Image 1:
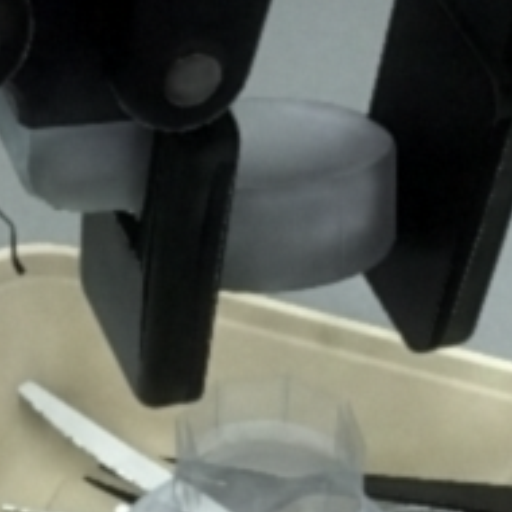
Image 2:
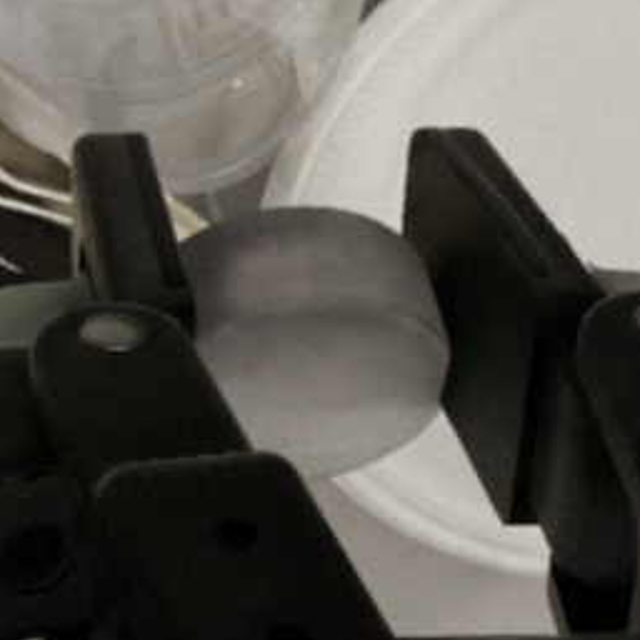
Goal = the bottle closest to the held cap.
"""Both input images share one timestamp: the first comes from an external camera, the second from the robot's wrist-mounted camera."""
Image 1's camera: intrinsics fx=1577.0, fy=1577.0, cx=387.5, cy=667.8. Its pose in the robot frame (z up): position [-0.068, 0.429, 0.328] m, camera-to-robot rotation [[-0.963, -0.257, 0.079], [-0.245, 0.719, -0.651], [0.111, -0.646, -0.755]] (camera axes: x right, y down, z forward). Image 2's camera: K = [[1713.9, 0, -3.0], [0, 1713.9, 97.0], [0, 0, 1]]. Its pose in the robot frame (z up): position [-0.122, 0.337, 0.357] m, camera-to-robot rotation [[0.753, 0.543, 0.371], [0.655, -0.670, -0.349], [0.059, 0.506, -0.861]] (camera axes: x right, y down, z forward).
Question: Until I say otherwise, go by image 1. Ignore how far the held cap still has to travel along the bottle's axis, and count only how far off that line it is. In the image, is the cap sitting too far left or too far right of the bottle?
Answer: Left

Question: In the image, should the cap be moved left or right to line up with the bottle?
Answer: Right
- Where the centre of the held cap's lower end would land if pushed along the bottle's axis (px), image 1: (252, 432)
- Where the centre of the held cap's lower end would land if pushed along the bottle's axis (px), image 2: (226, 150)
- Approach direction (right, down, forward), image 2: [-0.06, -0.51, 0.86]
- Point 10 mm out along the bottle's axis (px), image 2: (220, 193)

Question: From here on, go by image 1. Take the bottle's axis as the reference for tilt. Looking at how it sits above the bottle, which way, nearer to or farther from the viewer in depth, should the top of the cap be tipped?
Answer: Toward the viewer

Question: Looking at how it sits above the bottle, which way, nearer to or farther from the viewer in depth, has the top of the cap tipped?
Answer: Away from the viewer
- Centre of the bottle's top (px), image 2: (205, 144)
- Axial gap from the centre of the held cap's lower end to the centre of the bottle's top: 2.79 cm
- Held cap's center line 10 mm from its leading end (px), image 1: (259, 155)
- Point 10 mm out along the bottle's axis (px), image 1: (278, 369)

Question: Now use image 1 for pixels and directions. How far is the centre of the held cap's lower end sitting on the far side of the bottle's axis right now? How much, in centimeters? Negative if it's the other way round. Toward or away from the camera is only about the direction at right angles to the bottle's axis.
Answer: -0.03
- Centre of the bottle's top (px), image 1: (273, 432)
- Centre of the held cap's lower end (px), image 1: (264, 243)
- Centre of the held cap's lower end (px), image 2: (275, 301)
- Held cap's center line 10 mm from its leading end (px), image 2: (294, 385)

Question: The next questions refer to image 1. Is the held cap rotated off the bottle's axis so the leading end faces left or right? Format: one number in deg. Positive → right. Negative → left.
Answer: 6.2

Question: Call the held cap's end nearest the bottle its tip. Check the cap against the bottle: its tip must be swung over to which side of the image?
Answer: Left

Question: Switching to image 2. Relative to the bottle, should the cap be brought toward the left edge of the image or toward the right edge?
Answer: It should be brought toward the left edge.

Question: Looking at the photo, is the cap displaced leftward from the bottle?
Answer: No
